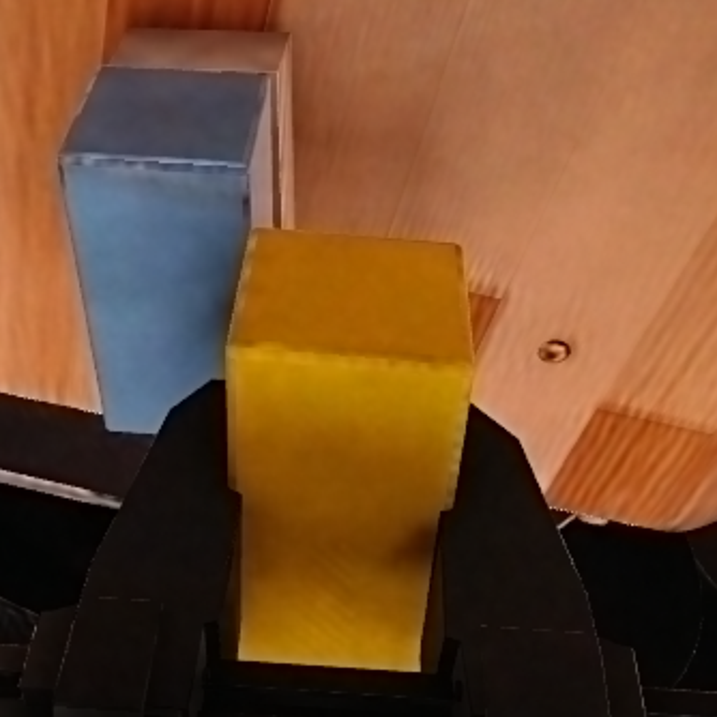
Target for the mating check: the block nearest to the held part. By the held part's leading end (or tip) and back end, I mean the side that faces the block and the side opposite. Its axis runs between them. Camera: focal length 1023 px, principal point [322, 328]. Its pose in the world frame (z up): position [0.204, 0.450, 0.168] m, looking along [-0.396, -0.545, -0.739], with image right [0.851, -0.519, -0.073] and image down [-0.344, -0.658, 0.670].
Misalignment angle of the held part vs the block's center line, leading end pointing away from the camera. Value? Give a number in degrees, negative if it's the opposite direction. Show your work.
If it were straight, the held part would be seen about 46° from end-on
It's seen about 39° from end-on
Its back end leans 46 - 39 = 7° nearer to the camera, so its leading end points further from the camera
So: 7
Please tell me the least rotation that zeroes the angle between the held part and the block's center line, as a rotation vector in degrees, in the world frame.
[6, -5, 0]
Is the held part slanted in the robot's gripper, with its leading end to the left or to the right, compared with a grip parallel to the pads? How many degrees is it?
1° right
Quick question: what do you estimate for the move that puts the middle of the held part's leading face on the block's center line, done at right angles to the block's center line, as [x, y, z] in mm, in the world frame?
[-25.0, 16.7, 0.0]
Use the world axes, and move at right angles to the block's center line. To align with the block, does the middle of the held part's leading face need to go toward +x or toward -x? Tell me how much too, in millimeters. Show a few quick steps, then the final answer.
Move to the right ≈ -29.8 mm, along [0.75, -0.66, 0.00]
Move further from the camera ≈ 3.9 mm, along [-0.66, -0.75, 0.00]
x: -29.8 × 0.75 + 3.9 × -0.66 = -24.9 mm
So: 24.9 mm -x
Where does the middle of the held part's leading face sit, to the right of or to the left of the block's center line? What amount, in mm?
29.8 mm right
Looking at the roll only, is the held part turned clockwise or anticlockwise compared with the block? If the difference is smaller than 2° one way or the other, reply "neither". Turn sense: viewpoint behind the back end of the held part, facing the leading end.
neither
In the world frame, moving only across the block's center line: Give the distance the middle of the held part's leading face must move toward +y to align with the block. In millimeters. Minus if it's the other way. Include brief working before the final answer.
Move to the right ≈ -29.8 mm, along [0.75, -0.66, 0.00]
Move further from the camera ≈ 3.9 mm, along [-0.66, -0.75, 0.00]
y: -29.8 × -0.66 + 3.9 × -0.75 = 16.7 mm
So: 16.7
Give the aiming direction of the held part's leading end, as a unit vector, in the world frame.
[-0.08, -0.11, -0.99]
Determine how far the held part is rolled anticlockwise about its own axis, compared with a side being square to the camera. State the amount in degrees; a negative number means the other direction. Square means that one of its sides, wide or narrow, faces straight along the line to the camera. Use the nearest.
0
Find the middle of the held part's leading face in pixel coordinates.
[344, 404]
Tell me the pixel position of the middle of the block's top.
[167, 317]
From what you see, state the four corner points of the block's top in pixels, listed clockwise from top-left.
[51, 155], [250, 166], [260, 444], [103, 434]
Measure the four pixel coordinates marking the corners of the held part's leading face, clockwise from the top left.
[250, 223], [464, 237], [421, 550], [249, 537]
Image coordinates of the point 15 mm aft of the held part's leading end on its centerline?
[340, 471]
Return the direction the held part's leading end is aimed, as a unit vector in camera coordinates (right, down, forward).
[0.06, -0.56, 0.82]
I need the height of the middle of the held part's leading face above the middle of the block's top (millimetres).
16.3
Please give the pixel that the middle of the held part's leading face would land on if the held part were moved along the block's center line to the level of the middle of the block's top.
[350, 331]
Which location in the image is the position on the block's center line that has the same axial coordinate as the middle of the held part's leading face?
[148, 388]
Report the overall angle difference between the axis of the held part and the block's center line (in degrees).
8
